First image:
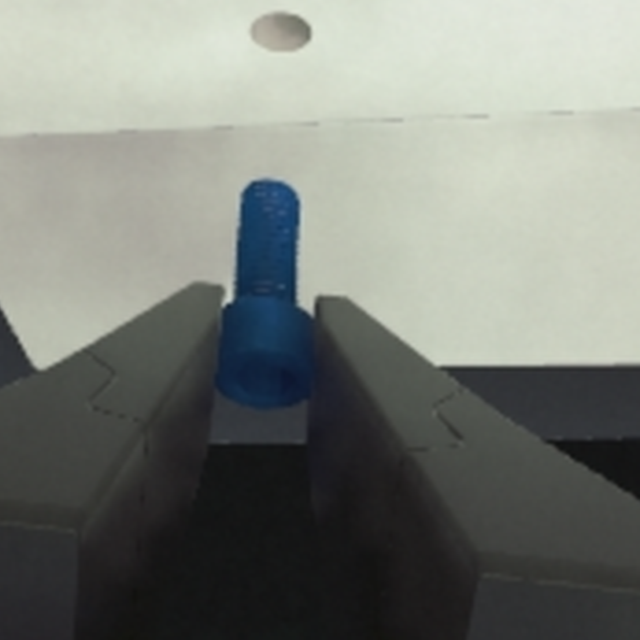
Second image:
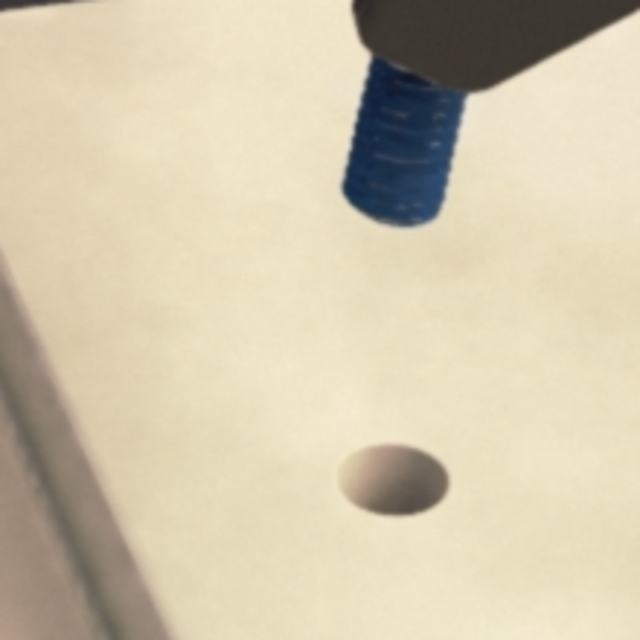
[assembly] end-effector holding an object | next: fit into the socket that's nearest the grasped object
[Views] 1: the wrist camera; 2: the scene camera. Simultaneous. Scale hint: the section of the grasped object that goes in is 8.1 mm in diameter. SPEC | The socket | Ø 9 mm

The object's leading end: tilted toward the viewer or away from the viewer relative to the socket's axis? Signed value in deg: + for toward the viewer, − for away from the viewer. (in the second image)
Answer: +1
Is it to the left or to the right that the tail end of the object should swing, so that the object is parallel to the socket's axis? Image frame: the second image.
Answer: Left
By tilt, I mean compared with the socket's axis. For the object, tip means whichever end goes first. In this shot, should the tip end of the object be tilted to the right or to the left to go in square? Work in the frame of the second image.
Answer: It should be tilted to the right.
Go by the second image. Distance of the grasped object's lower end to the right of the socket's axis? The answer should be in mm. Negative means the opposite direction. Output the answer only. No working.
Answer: -1.7
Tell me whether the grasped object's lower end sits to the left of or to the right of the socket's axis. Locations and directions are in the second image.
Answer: Left
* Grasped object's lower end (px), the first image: (270, 198)
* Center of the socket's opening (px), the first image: (280, 33)
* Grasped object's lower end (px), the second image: (391, 200)
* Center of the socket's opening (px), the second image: (392, 478)
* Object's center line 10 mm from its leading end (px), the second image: (417, 90)
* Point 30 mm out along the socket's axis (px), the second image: (416, 173)
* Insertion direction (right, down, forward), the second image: [-0.07, 0.75, 0.66]
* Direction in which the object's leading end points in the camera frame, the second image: [-0.20, 0.74, 0.64]
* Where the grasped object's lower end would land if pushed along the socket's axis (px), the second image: (370, 479)
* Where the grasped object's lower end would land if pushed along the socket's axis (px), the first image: (279, 41)
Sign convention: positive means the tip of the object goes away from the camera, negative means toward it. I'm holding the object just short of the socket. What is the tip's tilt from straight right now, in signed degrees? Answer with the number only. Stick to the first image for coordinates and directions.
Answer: 8
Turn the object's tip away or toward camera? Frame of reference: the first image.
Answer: toward
